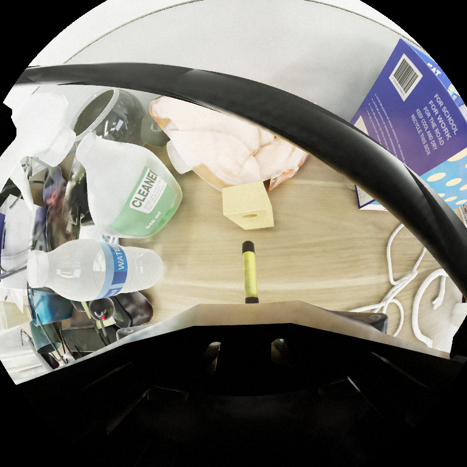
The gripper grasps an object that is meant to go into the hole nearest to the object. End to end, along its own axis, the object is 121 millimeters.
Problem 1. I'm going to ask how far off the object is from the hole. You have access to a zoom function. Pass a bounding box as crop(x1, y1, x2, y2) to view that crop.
crop(200, 200, 300, 300)
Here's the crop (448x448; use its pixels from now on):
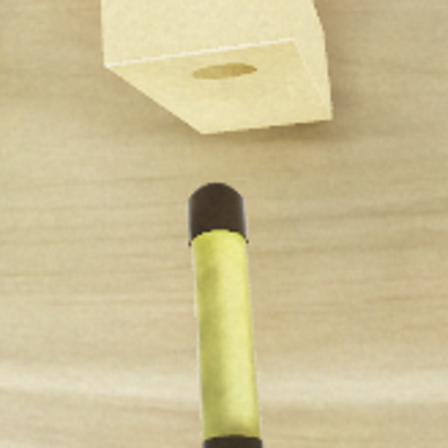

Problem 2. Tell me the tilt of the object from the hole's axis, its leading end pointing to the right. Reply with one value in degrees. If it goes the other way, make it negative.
2

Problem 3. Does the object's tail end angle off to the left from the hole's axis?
yes

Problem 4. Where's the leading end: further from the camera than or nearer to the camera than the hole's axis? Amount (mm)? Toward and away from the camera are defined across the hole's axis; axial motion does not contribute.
Can't tell exactly from this view: probably between 2.0 mm nearer and 9.0 mm further. A closer look or another angle would help.

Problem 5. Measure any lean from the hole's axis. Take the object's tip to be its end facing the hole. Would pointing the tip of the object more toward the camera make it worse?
No

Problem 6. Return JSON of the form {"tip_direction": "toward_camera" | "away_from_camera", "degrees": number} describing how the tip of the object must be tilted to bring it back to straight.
{"tip_direction": "toward_camera", "degrees": 24}

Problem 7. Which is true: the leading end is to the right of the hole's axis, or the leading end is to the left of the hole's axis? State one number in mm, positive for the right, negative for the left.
-4.2
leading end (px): [214, 190]
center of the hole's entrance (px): [223, 71]
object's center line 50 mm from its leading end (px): [216, 399]
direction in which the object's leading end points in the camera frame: [0.02, -0.83, 0.56]
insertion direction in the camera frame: [-0.06, -0.98, 0.18]
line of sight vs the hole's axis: 75°
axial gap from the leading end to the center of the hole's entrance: 27.6 mm
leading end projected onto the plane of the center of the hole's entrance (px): [205, 75]
